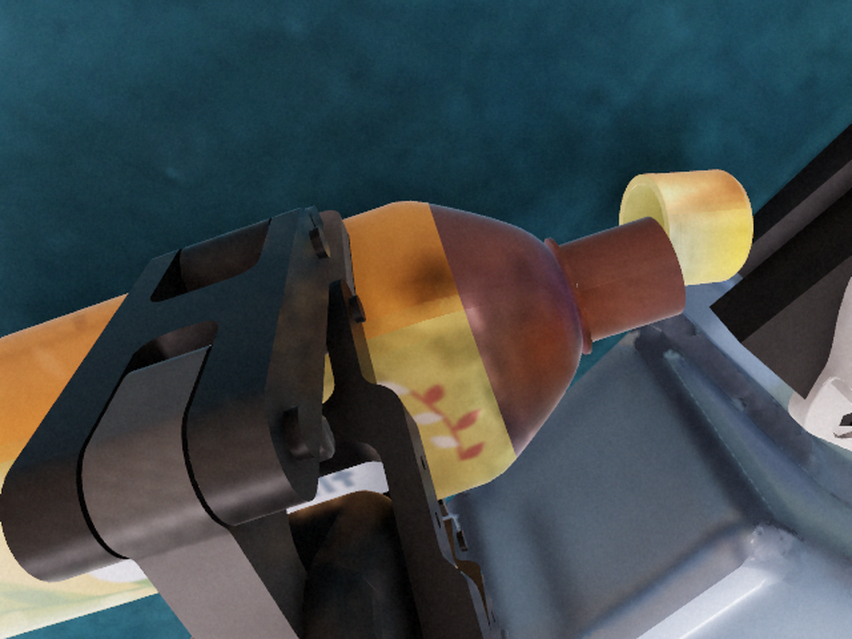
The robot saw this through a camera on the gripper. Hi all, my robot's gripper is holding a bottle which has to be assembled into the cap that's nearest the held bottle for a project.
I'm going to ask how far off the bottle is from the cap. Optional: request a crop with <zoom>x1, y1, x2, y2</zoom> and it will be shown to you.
<zoom>280, 0, 790, 510</zoom>
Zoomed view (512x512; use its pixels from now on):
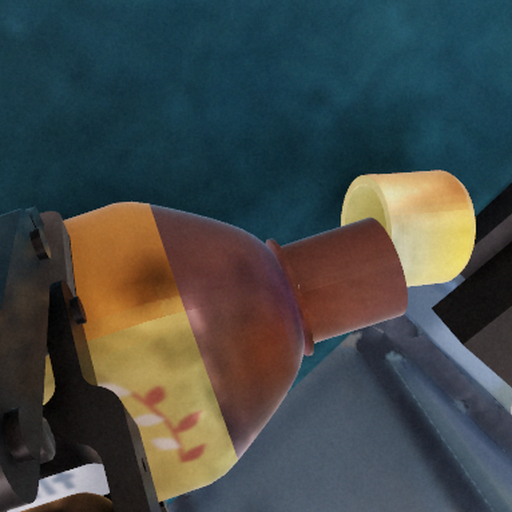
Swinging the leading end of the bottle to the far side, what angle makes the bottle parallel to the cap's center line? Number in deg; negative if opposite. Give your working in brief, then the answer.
If it were straight, the bottle would be seen about 64° from end-on
It's seen about 73° from end-on
Its rear end leans 73 - 64 = 9° to the far side, so its leading end points to the near side
=> 9
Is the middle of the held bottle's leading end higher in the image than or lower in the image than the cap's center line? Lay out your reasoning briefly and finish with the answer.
Leading end at (384, 266), cap at (364, 233)
Gap along the axis ≈ 4.0 mm
Pushed straight in, it lands at (400, 264)
Its miss has a component of 34.1 px toward the bottom of the picture
Scale that way ≈ 3.92 px/mm
Offset = 34.1 / 3.92 = 8.7 mm
=> lower
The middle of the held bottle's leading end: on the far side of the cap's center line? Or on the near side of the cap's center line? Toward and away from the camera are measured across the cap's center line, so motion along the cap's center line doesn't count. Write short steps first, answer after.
Leading end at (384, 266), cap at (364, 233)
Gap along the axis ≈ 4.0 mm
Pushed straight in, it lands at (400, 264)
Its miss has a component of 33.9 px to the near side
Scale that way ≈ 1.8 px/mm
Offset = 33.9 / 1.8 = 18.8 mm
=> near side
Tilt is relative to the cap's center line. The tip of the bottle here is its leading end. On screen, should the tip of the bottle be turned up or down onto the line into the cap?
down
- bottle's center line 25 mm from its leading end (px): (285, 299)
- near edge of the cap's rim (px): (386, 230)
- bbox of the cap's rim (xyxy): [344, 184, 386, 281]
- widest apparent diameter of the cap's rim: 97 px
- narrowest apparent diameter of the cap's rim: 42 px
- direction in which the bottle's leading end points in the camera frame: [0.95, -0.32, -0.05]
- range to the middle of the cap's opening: 19.2 cm
